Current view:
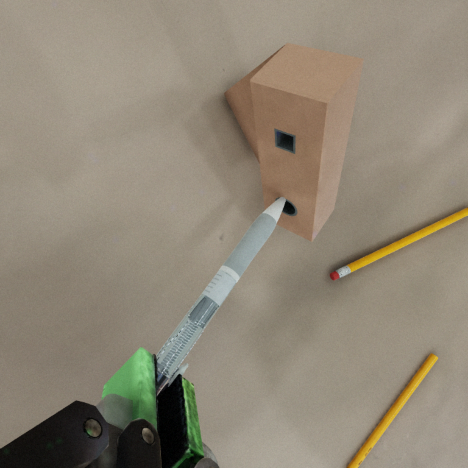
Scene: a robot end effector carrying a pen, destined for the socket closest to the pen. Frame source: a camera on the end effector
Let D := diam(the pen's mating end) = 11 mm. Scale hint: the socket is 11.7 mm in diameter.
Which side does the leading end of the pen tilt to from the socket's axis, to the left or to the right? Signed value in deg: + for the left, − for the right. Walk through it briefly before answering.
Leading end at (283, 198)
50 mm back along its center line: (231, 270)
If it were straight, that would be at (229, 269)
The difference has a component of 2.8 px to the right
At about 2.06 px/mm, that's 2.8 / 2.06 = 1.4 mm
Its back end leans asin(1.4 / 50) = 2° that way, so its leading end points to the left
Final answer: 2
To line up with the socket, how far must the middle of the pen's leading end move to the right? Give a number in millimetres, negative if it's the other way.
4.0
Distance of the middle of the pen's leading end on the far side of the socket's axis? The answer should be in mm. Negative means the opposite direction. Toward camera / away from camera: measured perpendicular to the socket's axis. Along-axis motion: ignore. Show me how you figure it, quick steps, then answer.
Leading end at (283, 198), socket at (286, 206)
Gap along the axis ≈ 0.3 mm
Pushed straight in, it lands at (283, 198)
Its miss has a component of 5.4 px nearer to the camera
Scale that way ≈ 0.94 px/mm
Offset = 5.4 / 0.94 = 5.7 mm
Final answer: -5.7
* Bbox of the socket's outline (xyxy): [277, 199, 295, 214]
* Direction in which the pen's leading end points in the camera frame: [0.56, -0.74, 0.37]
